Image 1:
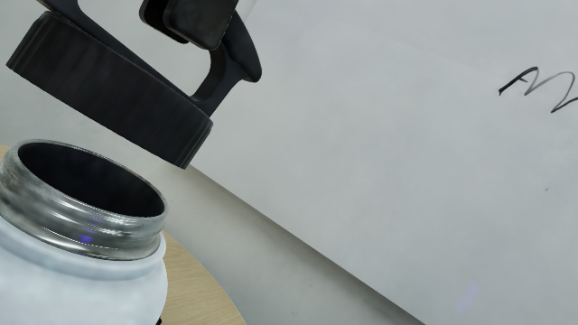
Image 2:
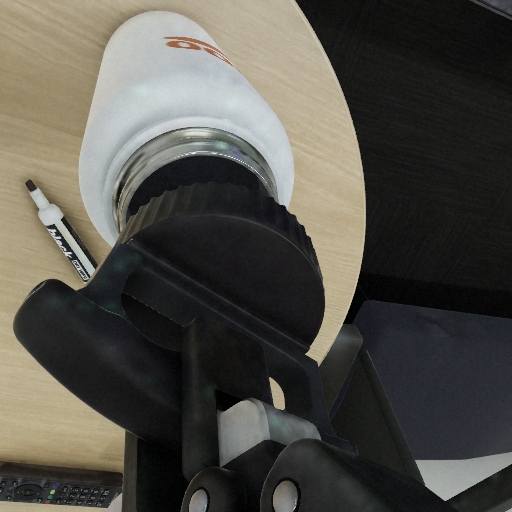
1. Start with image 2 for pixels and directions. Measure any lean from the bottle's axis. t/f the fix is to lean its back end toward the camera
false
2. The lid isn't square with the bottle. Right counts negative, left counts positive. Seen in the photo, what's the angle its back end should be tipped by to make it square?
-10.7°
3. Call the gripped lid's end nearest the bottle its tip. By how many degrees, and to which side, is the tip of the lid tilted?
10.7° to the right
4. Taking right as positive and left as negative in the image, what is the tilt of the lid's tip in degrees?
10.7°
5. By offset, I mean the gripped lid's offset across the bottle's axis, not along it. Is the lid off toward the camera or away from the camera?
away from the camera
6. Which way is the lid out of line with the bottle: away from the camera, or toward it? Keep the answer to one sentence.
It is out of line away from the camera.
